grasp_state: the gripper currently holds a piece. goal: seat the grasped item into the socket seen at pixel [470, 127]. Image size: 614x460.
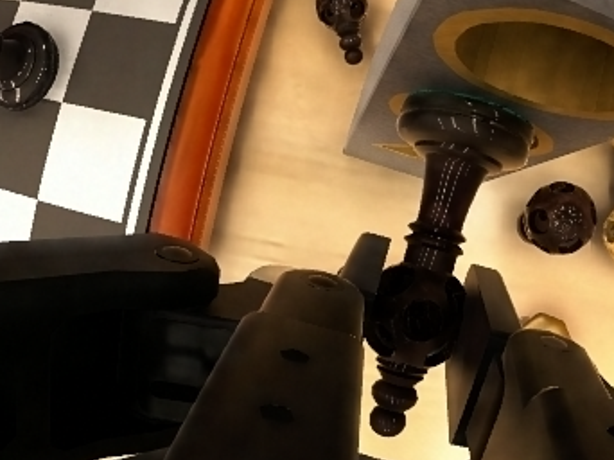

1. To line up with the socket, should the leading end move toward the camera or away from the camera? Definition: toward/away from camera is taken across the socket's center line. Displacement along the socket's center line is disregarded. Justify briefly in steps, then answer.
Leading end at [471, 114], socket at [470, 127]
Gap along the axis ≈ 2.0 mm
Pushed straight in, it lands at [473, 105]
Its miss has a component of 21.4 px toward the camera
Scale that way ≈ 1.24 px/mm
Offset = 21.4 / 1.24 = 17.3 mm
So: away
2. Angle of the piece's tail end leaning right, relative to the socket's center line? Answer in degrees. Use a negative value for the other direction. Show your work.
Leading end at [471, 114]
50 mm back along its center line: [404, 351]
If it were straight, that would be at [405, 352]
The difference has a component of 1.8 px left
At about 5.06 px/mm, that's 1.8 / 5.06 = 0.4 mm
Its tail end leans asin(0.4 / 50) = 0° that way
So: 0
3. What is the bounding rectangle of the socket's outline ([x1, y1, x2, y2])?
[403, 99, 538, 150]
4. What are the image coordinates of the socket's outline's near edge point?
[476, 107]
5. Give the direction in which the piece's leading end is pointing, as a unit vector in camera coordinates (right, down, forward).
[0.27, -0.95, 0.16]
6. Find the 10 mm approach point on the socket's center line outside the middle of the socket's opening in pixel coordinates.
[459, 167]
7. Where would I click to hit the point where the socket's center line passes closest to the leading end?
[468, 134]
